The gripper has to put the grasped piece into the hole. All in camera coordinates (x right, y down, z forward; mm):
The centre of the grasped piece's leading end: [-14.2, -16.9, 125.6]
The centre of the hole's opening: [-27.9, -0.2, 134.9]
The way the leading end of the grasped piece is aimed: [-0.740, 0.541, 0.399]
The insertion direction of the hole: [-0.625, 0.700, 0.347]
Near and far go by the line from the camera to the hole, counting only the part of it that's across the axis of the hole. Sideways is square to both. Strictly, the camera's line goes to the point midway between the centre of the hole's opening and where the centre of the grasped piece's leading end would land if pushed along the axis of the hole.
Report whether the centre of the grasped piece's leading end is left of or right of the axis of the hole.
left
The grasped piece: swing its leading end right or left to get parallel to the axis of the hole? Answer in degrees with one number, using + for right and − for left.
10
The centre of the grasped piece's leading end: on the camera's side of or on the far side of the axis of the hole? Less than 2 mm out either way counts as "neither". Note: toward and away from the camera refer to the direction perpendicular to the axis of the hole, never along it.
neither
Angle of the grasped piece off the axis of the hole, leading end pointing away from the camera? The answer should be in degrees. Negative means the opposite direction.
6
